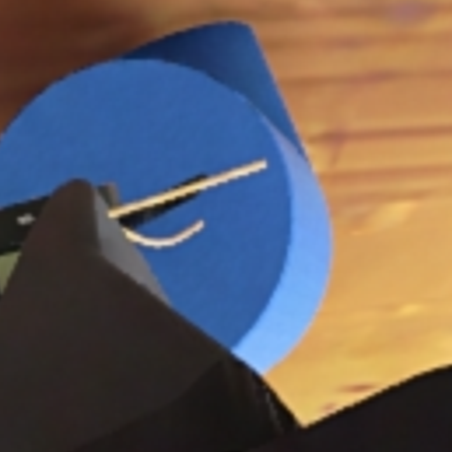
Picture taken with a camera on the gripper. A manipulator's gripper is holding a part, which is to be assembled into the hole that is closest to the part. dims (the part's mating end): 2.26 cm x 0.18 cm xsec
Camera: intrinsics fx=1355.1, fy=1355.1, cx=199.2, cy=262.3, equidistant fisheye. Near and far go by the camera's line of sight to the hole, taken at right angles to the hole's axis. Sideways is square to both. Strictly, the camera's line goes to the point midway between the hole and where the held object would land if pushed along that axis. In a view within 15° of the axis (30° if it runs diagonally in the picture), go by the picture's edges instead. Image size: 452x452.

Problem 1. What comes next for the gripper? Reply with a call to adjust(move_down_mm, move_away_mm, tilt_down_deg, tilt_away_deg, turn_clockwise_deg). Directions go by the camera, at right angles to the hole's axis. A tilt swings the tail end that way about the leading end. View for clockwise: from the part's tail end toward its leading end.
adjust(-3.0, 9.0, -9, 9, -12)

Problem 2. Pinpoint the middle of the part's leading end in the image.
[122, 244]

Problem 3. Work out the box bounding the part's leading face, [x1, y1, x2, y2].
[46, 220, 201, 267]

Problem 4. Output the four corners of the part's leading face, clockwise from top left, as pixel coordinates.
[46, 260], [199, 220], [201, 227], [48, 267]

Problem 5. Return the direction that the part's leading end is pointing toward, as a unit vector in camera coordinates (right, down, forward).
[0.17, -0.09, 0.98]

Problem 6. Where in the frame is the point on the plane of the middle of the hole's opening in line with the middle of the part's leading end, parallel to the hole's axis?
[171, 262]

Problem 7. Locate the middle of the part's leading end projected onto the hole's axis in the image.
[73, 199]

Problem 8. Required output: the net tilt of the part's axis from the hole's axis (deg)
13°
